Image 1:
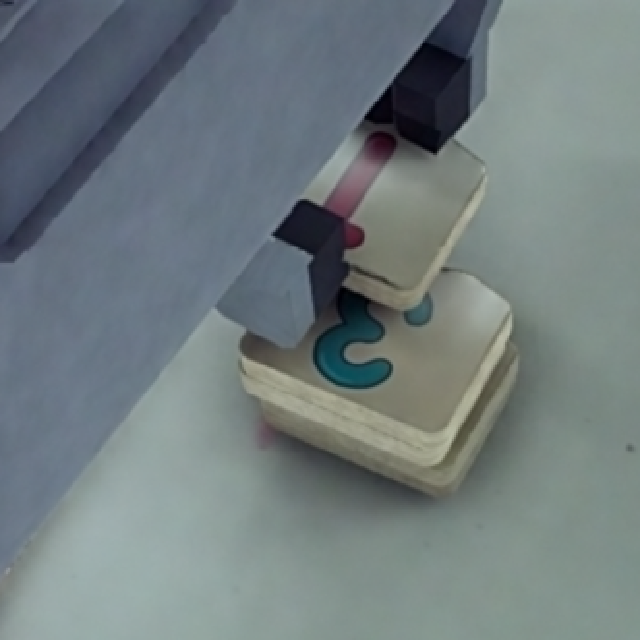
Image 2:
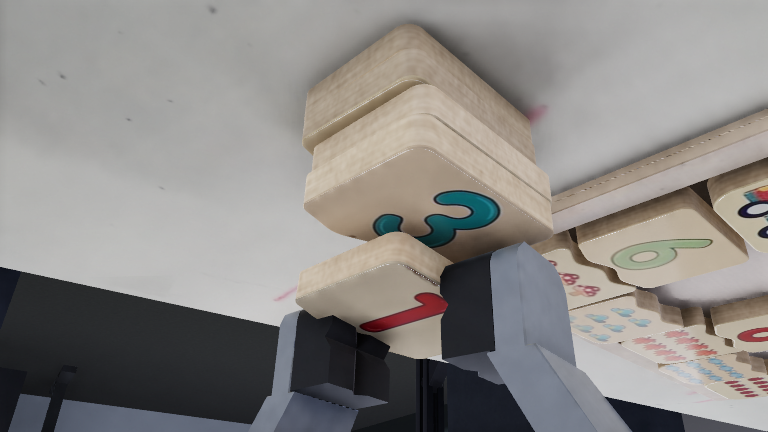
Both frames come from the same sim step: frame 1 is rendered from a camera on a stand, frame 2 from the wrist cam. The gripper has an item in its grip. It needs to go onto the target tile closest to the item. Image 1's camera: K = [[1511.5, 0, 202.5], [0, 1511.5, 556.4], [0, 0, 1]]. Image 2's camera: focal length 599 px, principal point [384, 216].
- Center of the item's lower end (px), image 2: [406, 291]
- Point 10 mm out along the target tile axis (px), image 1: [373, 284]
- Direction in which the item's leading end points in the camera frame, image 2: [0.07, -0.83, 0.55]
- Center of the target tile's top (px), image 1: [376, 321]
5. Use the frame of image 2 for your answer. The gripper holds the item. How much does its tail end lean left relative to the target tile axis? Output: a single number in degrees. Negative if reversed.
2
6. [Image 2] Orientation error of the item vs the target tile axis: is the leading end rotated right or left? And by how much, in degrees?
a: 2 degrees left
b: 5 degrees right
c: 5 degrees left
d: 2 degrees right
d
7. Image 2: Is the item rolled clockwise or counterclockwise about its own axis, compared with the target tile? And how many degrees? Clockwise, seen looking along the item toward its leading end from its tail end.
Clockwise, 1 degree
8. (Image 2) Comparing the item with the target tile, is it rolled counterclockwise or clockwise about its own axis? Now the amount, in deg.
Clockwise, 1 degree
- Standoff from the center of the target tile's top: 3.6 mm
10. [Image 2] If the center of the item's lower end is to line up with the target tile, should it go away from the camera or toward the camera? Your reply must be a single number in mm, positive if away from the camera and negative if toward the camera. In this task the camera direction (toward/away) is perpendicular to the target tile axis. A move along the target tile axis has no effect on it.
-20.0
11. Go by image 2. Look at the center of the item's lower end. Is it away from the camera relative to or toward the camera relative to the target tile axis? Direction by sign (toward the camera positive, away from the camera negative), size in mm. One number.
-20.0
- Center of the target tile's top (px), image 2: [428, 224]
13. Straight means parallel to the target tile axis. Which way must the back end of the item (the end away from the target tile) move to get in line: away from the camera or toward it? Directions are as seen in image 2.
Away from the camera
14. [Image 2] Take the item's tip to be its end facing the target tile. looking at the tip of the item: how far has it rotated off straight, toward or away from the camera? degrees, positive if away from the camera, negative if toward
+4°
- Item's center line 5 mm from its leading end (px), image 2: [405, 315]
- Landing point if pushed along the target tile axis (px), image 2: [406, 274]
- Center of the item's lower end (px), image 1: [352, 202]
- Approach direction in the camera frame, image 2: [0.03, -0.87, 0.49]
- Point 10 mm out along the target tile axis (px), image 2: [428, 280]
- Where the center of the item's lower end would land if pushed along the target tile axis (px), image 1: [353, 216]
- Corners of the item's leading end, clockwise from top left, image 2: [288, 276], [399, 227], [521, 305], [412, 337]
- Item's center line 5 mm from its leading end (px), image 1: [352, 183]
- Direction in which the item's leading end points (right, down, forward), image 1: [0.09, 0.37, 0.93]
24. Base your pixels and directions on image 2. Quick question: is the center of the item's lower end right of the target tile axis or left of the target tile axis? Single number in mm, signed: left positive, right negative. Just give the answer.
3.8
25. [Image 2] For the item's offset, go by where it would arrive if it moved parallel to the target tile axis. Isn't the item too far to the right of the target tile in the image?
No
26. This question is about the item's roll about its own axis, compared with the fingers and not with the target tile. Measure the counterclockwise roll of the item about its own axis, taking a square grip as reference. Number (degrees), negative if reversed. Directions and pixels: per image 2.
5
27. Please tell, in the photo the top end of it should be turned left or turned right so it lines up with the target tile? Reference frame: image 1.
left
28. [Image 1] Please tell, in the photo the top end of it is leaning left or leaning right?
right
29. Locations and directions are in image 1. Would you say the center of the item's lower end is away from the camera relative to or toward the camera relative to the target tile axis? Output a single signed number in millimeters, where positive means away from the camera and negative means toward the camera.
20.3
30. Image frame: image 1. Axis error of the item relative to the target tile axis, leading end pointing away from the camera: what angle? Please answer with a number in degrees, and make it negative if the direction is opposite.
3
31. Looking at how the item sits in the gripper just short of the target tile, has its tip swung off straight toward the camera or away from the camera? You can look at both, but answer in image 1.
Its tip has swung 3° away from the camera.
